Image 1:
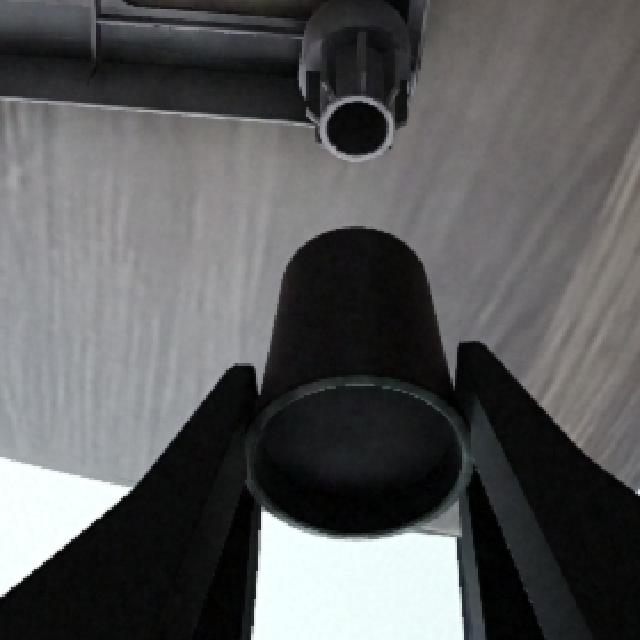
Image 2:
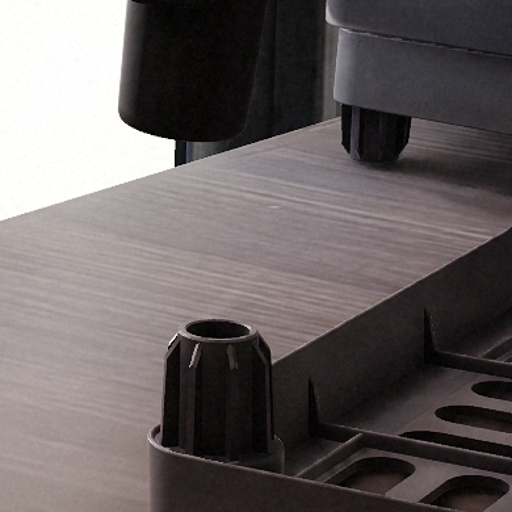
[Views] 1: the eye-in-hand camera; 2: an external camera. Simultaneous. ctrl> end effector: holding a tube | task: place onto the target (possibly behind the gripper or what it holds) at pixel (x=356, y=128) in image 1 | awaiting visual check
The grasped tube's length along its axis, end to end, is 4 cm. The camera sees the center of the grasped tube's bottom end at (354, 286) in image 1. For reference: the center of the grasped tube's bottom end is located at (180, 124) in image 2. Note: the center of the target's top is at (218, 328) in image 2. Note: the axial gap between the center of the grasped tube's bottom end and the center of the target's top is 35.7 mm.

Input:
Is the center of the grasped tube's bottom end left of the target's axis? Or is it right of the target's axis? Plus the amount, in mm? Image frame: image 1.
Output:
left, 0.6 mm
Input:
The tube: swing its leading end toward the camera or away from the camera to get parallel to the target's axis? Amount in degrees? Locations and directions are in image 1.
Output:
toward, 6.3°
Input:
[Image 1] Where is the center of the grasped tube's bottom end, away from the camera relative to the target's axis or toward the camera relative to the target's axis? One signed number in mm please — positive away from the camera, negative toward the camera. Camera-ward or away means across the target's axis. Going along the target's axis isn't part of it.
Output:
+8.4
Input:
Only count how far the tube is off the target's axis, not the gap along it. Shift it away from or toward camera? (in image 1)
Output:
Toward
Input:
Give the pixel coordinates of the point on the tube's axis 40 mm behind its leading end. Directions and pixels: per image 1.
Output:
(357, 467)
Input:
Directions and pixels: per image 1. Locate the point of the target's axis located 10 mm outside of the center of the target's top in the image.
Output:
(357, 155)
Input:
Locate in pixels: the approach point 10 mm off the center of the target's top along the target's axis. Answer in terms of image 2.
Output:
(220, 273)
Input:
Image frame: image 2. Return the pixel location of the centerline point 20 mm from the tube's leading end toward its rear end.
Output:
(195, 13)
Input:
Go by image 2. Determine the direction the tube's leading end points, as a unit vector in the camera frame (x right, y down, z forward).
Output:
[-0.11, 0.94, 0.33]
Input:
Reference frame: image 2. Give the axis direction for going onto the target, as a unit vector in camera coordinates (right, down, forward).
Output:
[-0.02, 0.96, 0.29]
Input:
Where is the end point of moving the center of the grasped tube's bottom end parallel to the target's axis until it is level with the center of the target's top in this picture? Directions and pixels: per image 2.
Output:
(175, 321)
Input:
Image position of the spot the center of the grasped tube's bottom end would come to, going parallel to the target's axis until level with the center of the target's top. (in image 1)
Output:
(353, 167)
